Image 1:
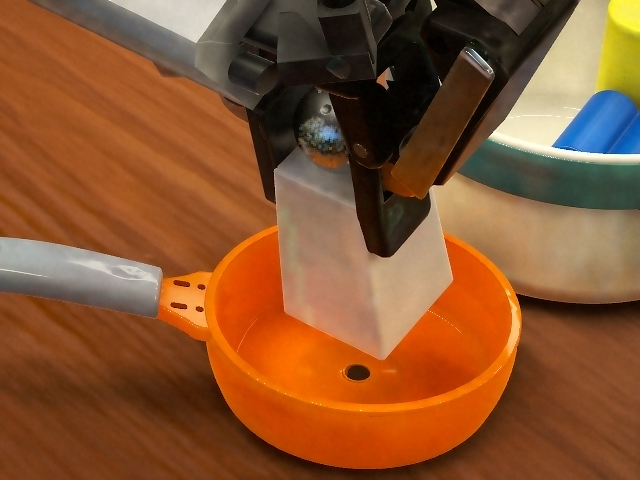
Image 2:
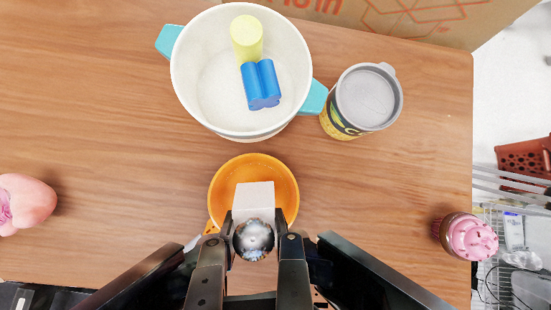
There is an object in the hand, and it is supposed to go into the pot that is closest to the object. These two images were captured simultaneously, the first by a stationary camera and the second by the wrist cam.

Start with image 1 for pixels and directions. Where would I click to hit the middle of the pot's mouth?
(363, 307)
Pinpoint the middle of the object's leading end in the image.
(369, 297)
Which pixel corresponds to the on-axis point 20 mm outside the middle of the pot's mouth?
(367, 250)
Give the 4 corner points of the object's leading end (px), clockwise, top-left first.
(355, 235), (455, 281), (383, 363), (282, 313)
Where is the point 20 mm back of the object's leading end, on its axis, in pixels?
(362, 249)
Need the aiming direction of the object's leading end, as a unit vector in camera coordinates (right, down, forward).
[0.12, 0.68, 0.72]
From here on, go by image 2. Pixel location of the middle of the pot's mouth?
(254, 198)
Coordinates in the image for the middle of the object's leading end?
(256, 199)
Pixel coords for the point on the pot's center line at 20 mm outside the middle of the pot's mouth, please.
(253, 201)
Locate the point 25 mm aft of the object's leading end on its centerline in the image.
(255, 210)
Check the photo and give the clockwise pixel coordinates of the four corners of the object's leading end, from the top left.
(236, 182), (273, 180), (275, 215), (239, 218)
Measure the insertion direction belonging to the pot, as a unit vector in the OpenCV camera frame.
[-0.08, 0.11, 0.99]
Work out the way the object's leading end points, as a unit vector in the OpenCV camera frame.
[-0.07, -0.14, 0.99]
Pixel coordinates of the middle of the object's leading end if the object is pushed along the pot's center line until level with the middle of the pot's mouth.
(256, 198)
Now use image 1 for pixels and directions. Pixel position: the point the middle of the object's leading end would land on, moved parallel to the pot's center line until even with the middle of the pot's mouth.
(368, 310)
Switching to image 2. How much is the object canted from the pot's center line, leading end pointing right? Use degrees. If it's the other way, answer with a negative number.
0
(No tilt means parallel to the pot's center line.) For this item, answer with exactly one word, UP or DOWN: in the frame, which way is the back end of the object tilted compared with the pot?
DOWN
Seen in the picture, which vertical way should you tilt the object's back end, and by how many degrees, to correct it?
Up, 14°
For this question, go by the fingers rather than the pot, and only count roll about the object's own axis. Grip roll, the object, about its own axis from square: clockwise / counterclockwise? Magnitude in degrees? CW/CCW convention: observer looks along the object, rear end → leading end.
1° counterclockwise
